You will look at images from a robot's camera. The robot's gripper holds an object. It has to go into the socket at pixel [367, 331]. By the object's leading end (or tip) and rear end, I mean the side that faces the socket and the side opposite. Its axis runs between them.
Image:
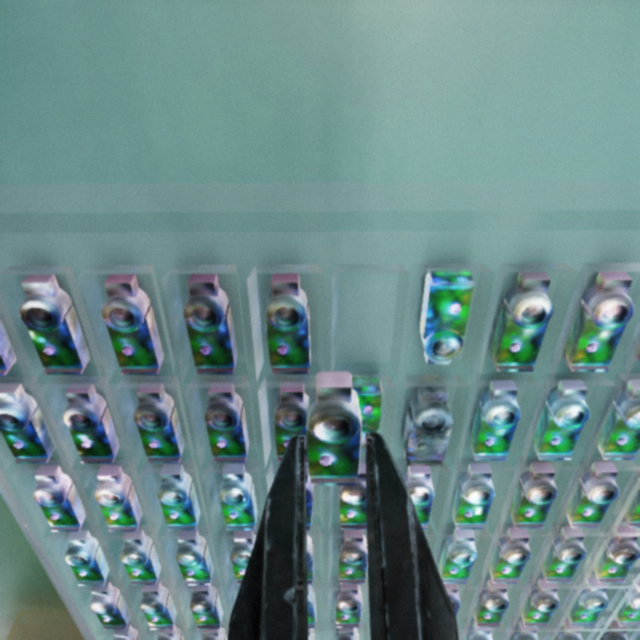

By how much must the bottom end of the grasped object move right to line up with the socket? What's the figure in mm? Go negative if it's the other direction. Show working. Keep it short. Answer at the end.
Leading end at (333, 418), socket at (367, 331)
Gap along the axis ≈ 35.2 mm
Pushed straight in, it lands at (330, 331)
Its miss has a component of 37.0 px left
Scale that way ≈ 3.33 px/mm
Offset = 37.0 / 3.33 = 11.1 mm
So: 11.1
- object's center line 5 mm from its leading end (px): (333, 434)
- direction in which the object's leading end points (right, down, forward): [-0.01, -0.62, 0.79]
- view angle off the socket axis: 38°
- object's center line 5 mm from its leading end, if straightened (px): (333, 433)
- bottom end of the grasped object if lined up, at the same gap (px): (378, 417)
